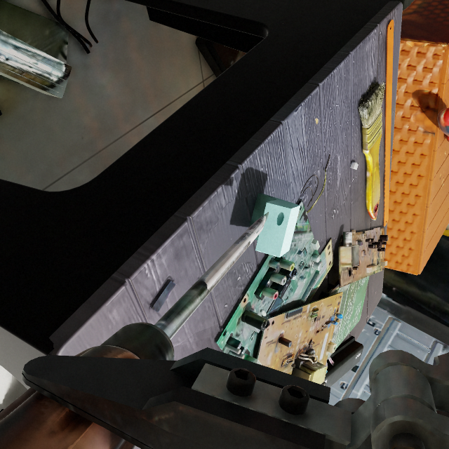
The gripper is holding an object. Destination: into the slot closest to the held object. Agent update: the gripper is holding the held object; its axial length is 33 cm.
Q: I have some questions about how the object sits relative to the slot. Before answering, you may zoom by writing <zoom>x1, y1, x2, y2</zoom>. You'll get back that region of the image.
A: <zoom>220, 160, 320, 260</zoom>
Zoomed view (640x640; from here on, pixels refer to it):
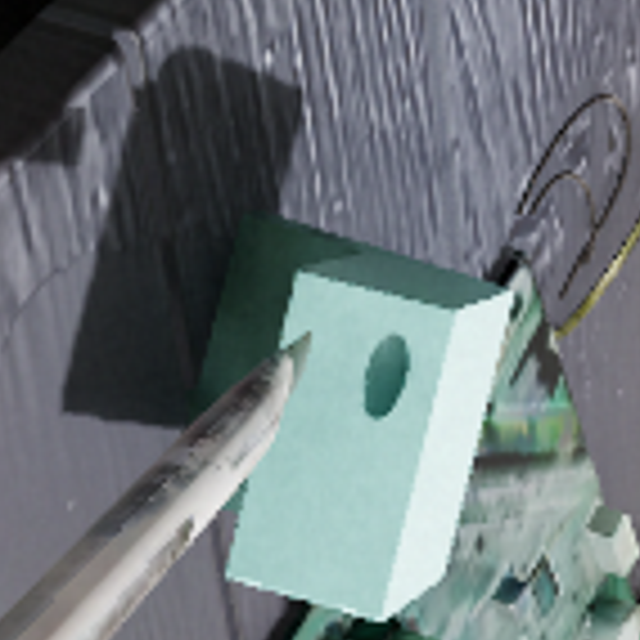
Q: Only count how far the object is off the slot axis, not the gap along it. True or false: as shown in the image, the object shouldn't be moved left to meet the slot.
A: True
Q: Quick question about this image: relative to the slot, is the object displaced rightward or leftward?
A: It's displaced leftward.
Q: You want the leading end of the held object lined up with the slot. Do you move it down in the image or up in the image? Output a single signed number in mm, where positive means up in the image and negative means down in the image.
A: -3
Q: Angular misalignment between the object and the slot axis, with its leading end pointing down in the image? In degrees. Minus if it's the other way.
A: -6
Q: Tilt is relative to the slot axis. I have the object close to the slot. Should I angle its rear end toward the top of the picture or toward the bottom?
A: Top
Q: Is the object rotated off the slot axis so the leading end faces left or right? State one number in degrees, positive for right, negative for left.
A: -4
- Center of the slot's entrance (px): (385, 376)
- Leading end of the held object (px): (304, 356)
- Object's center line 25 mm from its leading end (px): (262, 402)
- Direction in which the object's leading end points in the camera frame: [0.24, -0.20, 0.95]
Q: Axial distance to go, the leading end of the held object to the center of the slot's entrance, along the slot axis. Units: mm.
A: Unclear from nearly end-on: probably 0 to 30 mm. A side view would settle it.
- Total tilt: 7 deg
